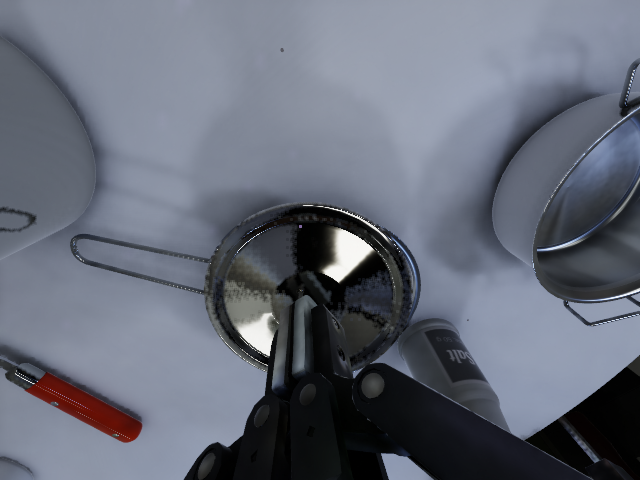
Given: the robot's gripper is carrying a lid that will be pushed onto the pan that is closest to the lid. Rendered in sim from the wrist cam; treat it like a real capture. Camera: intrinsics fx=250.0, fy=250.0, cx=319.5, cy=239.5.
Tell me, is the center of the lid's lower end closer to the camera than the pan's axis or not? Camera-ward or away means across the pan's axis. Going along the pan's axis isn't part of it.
yes
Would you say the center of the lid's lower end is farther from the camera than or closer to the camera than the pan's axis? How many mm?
closer, 8.9 mm
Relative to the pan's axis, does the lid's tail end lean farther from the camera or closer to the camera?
closer
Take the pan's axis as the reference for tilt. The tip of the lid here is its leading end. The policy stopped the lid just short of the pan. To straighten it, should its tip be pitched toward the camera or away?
Its tip should be pitched toward the camera.
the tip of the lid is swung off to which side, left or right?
right
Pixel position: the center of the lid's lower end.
[315, 299]
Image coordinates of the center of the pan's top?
[326, 303]
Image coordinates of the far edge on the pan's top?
[333, 365]
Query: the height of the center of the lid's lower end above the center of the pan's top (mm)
6.0 mm
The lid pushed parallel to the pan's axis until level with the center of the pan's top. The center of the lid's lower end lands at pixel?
[314, 291]
